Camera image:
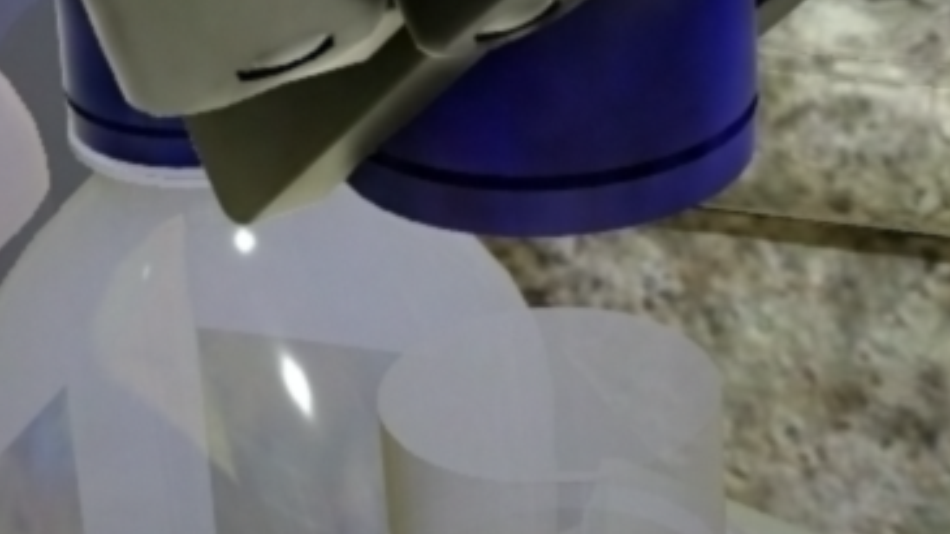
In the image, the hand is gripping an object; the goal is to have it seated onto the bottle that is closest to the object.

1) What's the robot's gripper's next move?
It's lined up and straight, so guide it straight on.
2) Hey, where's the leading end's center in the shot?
[544, 140]
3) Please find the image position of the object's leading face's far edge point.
[540, 55]
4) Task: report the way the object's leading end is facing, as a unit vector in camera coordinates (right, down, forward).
[0.03, 0.91, 0.42]
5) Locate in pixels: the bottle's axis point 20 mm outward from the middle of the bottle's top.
[539, 148]
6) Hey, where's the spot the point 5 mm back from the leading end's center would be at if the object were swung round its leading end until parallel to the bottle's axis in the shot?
[542, 77]
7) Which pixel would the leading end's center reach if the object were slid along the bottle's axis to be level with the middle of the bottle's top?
[554, 388]
